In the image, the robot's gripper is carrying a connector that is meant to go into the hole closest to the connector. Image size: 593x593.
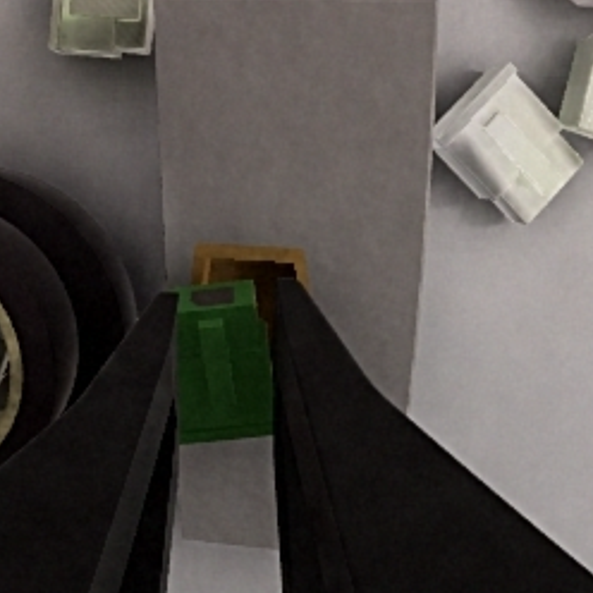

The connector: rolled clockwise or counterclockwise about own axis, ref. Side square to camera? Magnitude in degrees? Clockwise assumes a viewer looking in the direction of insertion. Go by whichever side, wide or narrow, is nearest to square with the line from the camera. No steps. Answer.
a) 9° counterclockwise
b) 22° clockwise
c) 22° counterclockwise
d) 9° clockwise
a
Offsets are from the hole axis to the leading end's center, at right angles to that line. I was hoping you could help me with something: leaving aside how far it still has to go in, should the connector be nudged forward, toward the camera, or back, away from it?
forward
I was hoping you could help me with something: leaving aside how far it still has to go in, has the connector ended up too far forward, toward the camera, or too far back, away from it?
back
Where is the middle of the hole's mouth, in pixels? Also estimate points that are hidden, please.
(249, 326)
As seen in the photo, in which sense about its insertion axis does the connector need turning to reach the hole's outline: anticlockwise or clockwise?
clockwise
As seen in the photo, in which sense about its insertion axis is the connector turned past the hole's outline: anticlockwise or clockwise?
anticlockwise
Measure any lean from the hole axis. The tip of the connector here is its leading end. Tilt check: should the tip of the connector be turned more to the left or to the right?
right
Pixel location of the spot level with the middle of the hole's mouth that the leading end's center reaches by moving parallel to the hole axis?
(223, 336)
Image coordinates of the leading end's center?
(220, 345)
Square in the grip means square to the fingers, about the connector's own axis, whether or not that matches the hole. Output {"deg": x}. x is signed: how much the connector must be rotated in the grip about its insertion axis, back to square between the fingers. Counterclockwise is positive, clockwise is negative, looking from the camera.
{"deg": -8}
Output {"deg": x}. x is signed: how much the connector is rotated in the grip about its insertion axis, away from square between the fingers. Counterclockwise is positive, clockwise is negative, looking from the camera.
{"deg": 8}
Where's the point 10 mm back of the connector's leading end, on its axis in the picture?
(219, 383)
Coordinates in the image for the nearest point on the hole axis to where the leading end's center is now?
(247, 335)
